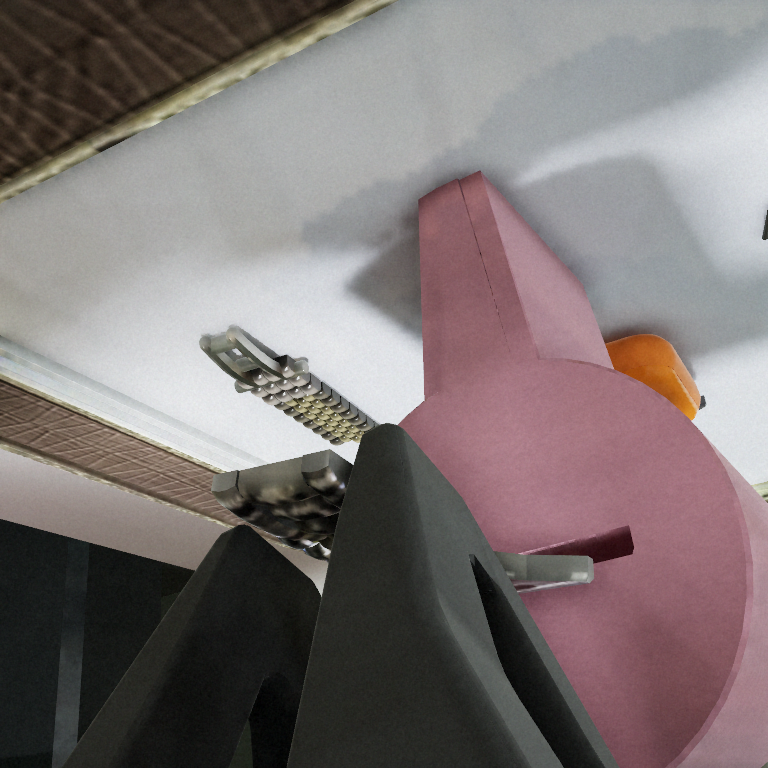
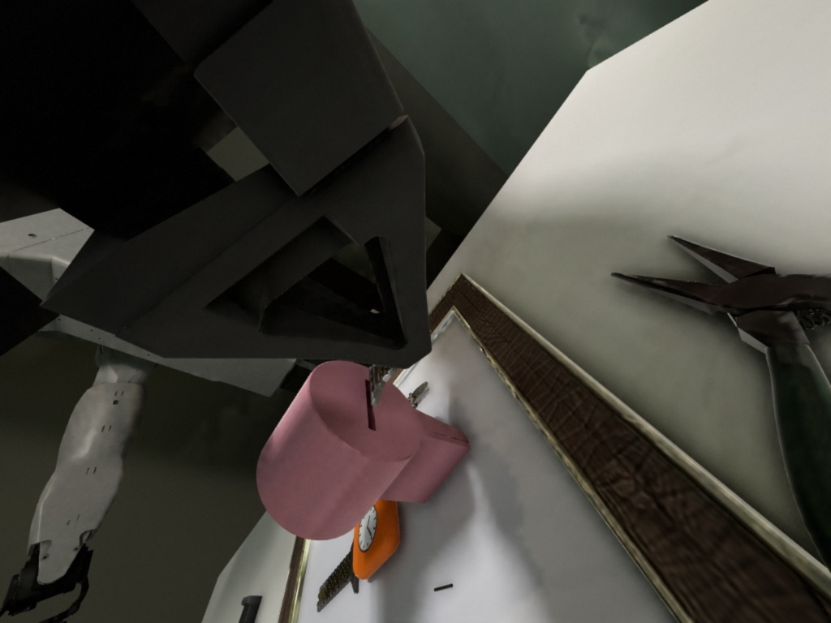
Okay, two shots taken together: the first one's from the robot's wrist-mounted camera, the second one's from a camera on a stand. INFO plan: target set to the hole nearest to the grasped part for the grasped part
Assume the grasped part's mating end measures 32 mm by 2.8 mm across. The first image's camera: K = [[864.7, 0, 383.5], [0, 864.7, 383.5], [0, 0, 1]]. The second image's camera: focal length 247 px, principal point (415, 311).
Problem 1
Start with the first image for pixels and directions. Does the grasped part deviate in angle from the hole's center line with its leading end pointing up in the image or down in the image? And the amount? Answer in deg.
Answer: 4° down
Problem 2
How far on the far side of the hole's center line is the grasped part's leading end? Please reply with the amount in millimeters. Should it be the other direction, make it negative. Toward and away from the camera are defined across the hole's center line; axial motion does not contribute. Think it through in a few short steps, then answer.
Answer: The first image: leading end at (472, 590), hole at (509, 569)
The second image: leading end at (371, 385), hole at (369, 401)
Let g be the gap along the axis, d the offset away from the first image's camera, and s the offset downward in the first image
s ≈ 3.9 mm
In the first image it looks 3.3 mm out along the axis: 0.46 g + 0.89 d - 0.03 s = 3.3
In the second image it looks 6.1 mm out along the axis: 0.85 g + 0.53 d + 0.02 s = 6.1
Solving: g = 6.9 mm, d = 0.3 mm
Answer: 0.3
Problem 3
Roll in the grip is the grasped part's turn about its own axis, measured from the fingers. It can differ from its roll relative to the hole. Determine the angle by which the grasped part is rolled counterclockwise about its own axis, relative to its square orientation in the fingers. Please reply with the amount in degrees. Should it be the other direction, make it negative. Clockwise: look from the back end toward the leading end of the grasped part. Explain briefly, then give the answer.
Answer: Across its leading end, its midline runs from (472, 601) to (472, 579)
Square in the fingers, that would run from (475, 600) to (469, 580)
So it's rolled about 19° clockwise
Answer: -19
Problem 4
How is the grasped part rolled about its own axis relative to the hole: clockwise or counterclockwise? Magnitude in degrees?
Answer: 6° clockwise
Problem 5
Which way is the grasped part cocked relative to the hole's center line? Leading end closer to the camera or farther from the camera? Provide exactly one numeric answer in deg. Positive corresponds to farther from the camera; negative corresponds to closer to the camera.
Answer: -8
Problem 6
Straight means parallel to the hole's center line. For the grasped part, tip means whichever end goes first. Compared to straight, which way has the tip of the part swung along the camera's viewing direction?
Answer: Toward the camera
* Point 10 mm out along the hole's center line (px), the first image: (472, 555)
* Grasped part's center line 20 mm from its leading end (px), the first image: (367, 540)
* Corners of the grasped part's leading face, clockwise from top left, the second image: (368, 367), (372, 370), (375, 407), (370, 404)
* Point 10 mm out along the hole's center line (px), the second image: (381, 385)
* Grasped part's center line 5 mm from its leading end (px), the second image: (378, 376)
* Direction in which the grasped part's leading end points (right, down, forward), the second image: [-0.64, 0.76, 0.05]
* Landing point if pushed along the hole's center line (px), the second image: (363, 396)
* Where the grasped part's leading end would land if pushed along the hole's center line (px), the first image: (498, 598)
